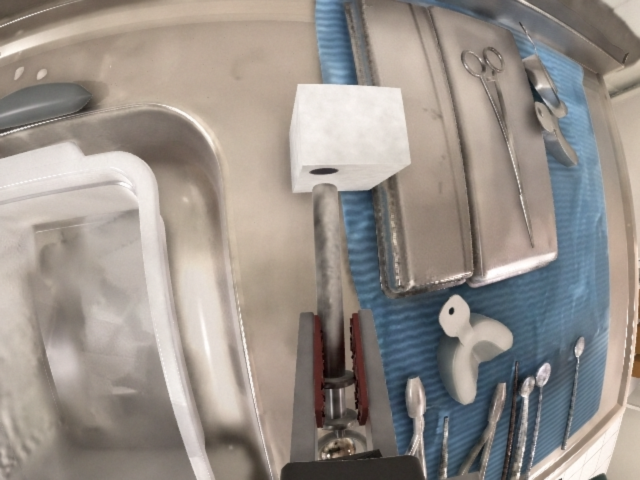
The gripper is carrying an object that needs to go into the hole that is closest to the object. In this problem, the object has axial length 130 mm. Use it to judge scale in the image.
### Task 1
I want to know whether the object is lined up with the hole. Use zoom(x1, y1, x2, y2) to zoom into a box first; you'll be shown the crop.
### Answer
zoom(240, 150, 390, 300)
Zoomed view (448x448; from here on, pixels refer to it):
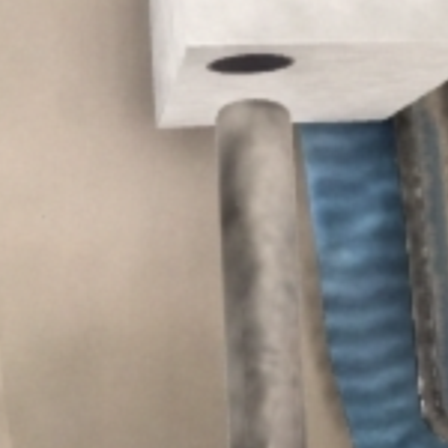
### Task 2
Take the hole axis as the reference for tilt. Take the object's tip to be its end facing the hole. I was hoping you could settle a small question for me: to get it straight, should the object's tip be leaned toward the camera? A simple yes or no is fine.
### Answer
Yes
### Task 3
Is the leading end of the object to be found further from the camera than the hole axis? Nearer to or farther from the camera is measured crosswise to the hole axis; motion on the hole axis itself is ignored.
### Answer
No
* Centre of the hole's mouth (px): (250, 64)
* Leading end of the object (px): (252, 105)
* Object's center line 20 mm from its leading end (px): (261, 254)
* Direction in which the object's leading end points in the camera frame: [-0.06, -0.99, 0.11]
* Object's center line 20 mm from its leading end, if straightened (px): (262, 255)
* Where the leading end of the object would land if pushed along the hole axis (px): (248, 50)
